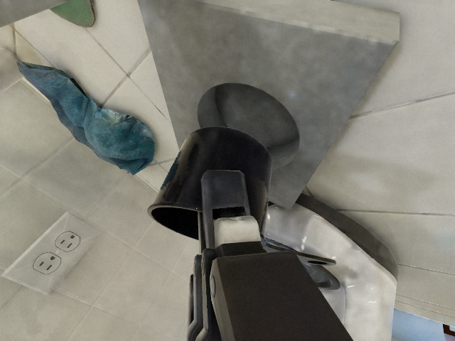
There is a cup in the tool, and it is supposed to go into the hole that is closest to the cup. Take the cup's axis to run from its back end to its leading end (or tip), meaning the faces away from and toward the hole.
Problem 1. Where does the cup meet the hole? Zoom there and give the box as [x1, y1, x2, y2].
[150, 10, 360, 220]
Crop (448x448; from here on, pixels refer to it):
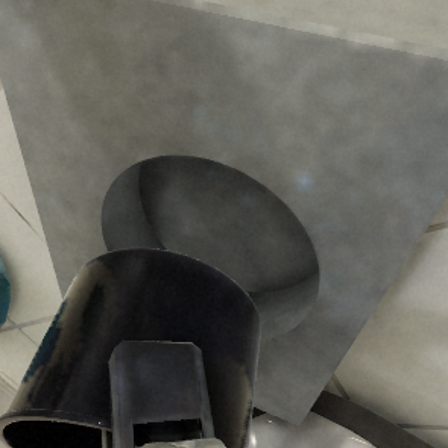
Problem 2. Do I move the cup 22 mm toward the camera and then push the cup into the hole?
Not yet. Swing the cup's back end 13 deg left, pivoting on its leading end. Then make that move, and slide it straight in.
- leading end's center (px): (166, 310)
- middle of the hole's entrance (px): (201, 264)
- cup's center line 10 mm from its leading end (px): (159, 332)
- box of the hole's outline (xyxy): [101, 155, 319, 341]
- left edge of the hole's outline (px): (102, 203)
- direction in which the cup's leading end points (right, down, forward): [0.24, -0.83, 0.50]
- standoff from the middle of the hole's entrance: 9 mm
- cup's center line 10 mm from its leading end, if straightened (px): (154, 330)
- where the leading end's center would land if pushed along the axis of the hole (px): (176, 294)
